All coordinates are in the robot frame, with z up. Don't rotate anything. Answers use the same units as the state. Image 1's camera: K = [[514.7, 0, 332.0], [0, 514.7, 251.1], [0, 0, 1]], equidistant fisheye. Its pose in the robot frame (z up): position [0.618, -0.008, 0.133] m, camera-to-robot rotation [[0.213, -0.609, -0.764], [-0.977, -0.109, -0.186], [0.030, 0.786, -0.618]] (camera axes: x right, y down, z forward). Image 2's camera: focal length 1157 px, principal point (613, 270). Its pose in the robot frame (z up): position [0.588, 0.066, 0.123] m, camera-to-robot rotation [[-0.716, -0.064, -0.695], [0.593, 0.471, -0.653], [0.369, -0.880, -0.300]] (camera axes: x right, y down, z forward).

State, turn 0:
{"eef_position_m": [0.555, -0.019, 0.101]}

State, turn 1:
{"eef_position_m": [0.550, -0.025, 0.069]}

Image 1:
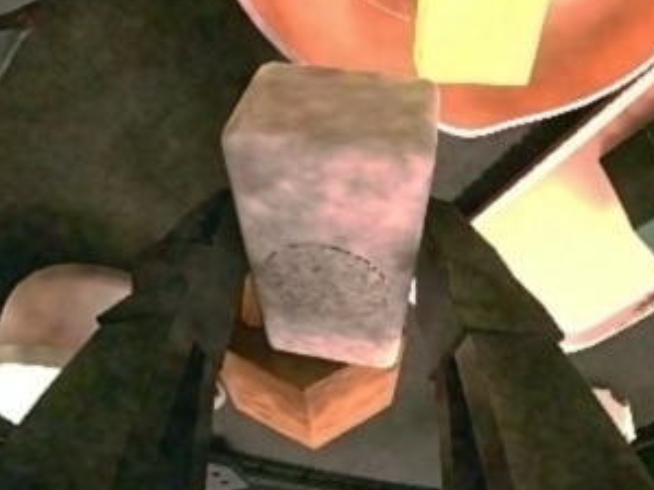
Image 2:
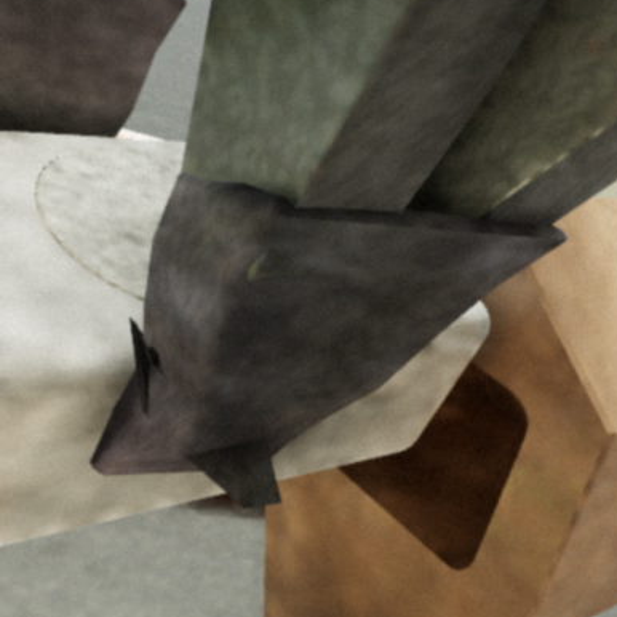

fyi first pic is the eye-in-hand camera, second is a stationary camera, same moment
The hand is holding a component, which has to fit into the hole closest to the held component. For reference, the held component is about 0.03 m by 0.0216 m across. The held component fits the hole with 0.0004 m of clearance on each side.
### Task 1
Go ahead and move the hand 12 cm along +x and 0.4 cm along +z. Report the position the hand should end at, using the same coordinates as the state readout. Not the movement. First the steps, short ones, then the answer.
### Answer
Now at [0.550, -0.025, 0.069]
Move by [0.120, 0.000, 0.004]
x: 0.550 + 0.120 = 0.670
y: -0.025 + 0.000 = -0.025
z: 0.069 + 0.004 = 0.073
Final answer: [0.670, -0.025, 0.073]

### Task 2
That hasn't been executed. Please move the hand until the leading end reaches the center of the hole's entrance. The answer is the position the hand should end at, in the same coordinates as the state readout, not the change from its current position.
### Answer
[0.547, -0.017, 0.057]
